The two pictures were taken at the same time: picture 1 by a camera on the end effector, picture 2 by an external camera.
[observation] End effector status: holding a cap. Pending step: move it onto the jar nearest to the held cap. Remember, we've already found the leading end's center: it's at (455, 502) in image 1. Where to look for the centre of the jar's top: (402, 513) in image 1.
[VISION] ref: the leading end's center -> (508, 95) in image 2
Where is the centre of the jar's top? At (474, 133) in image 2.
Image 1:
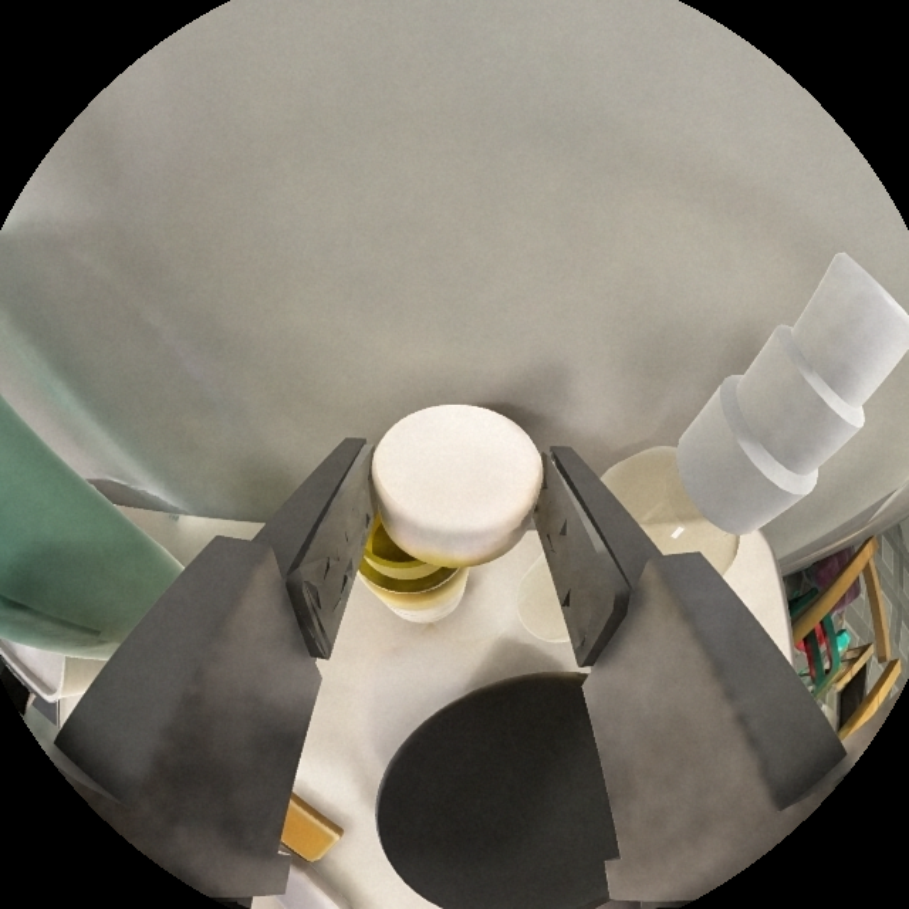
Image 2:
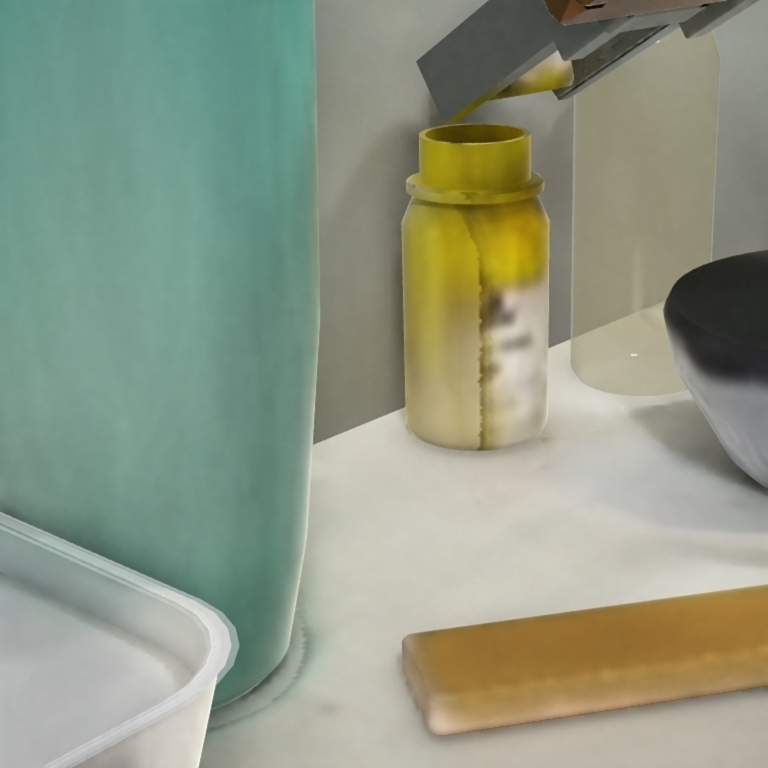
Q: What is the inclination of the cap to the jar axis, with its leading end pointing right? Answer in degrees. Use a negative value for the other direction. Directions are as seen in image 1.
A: -2
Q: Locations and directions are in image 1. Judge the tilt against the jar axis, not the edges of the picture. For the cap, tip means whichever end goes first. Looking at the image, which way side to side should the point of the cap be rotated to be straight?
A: Right
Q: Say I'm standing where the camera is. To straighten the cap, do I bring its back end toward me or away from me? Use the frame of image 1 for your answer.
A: Toward
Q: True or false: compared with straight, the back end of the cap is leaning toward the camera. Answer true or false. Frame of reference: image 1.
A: false
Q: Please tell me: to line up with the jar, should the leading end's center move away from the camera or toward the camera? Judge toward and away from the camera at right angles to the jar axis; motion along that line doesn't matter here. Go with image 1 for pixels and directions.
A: Away
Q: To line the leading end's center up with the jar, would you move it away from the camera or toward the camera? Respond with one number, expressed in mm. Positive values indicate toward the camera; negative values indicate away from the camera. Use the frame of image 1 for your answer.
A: -2.1
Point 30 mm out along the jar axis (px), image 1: (381, 433)
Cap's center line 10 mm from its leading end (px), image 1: (457, 469)
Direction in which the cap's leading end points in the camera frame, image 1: [-0.03, 0.70, 0.71]
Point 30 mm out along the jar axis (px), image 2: (473, 1)
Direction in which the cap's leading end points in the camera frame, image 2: [0.16, 0.97, 0.20]
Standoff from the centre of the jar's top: 7.3 mm
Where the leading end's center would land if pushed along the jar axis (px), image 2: (508, 126)
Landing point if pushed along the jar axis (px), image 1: (455, 516)
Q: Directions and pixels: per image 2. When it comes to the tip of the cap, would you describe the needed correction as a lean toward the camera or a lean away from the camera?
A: Away
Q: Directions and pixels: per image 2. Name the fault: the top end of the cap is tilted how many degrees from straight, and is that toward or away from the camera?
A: 8 degrees away from the camera
